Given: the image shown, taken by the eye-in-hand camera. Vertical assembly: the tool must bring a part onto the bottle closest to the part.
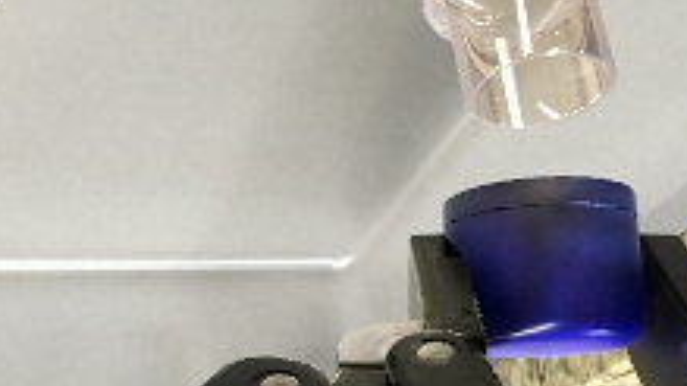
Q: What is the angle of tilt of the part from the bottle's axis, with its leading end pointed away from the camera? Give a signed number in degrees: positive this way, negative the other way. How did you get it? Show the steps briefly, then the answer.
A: If it were straight, the part would be seen about 68° from end-on
It's seen about 76° from end-on
Its back end leans 76 - 68 = 8° farther from the camera, so its leading end points closer to the camera
So: -8
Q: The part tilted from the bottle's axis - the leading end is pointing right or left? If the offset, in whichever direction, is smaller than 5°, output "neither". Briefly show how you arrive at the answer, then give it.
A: Leading end at (538, 201)
20 mm back along its center line: (547, 326)
If it were straight, that would be at (564, 320)
The difference has a component of 18.4 px left
At about 6.57 px/mm, that's 18.4 / 6.57 = 2.8 mm
Its back end leans asin(2.8 / 20) = 8° that way, so its leading end points right
So: right
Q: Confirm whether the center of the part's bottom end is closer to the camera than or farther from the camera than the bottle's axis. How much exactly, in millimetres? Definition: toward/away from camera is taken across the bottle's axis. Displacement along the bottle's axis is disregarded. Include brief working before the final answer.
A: Leading end at (538, 201), bottle at (540, 91)
Gap along the axis ≈ 18.0 mm
Pushed straight on, it lands at (516, 102)
Its miss has a component of 6.0 px farther from the camera
Scale that way ≈ 2.85 px/mm
Offset = 6.0 / 2.85 = 2.1 mm
So: 2.1 mm farther
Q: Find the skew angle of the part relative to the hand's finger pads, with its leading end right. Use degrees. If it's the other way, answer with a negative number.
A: -1
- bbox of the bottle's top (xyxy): [465, 48, 615, 128]
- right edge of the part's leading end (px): (635, 193)
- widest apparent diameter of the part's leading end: 194 px
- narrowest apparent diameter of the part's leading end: 46 px
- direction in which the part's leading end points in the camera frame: [-0.04, -0.97, 0.24]
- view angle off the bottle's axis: 62°
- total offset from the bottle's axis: 4.7 mm
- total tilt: 12°
